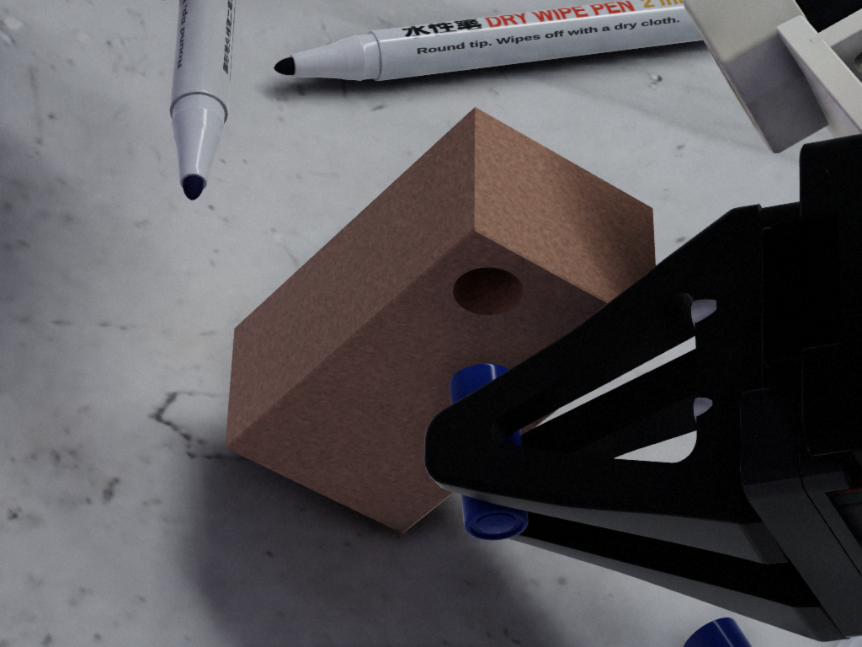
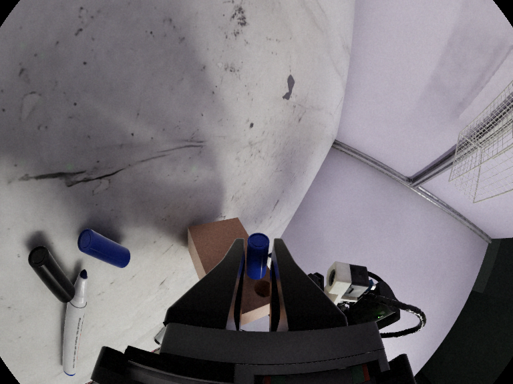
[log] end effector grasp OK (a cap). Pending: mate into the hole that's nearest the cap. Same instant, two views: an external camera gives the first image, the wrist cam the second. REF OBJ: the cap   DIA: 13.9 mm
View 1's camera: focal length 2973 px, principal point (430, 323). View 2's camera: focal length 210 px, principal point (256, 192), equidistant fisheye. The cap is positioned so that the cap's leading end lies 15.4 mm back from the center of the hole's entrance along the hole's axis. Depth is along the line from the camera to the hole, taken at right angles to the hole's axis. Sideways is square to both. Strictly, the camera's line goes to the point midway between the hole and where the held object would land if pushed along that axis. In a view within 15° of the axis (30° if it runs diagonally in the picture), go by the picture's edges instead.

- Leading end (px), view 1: (482, 381)
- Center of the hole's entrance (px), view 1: (488, 291)
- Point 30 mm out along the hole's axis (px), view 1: (487, 401)
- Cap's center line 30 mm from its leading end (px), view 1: (494, 508)
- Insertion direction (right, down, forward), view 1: [0.01, -0.74, 0.67]
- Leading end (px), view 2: (256, 271)
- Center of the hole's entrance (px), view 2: (263, 288)
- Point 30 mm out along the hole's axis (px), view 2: (275, 267)
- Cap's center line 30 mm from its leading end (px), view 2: (258, 244)
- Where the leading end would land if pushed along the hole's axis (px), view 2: (251, 281)
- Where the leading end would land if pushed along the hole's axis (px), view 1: (483, 325)

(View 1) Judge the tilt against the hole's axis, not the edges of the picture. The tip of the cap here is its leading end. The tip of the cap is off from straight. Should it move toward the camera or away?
away

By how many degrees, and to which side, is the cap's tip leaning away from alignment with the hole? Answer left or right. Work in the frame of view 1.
5 degrees, left

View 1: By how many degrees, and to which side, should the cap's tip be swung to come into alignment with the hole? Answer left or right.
5 degrees, right

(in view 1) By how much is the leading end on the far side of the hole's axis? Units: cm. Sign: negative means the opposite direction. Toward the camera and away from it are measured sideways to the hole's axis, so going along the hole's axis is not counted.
1.1

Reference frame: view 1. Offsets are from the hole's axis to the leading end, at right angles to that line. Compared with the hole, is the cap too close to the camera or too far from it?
Too far
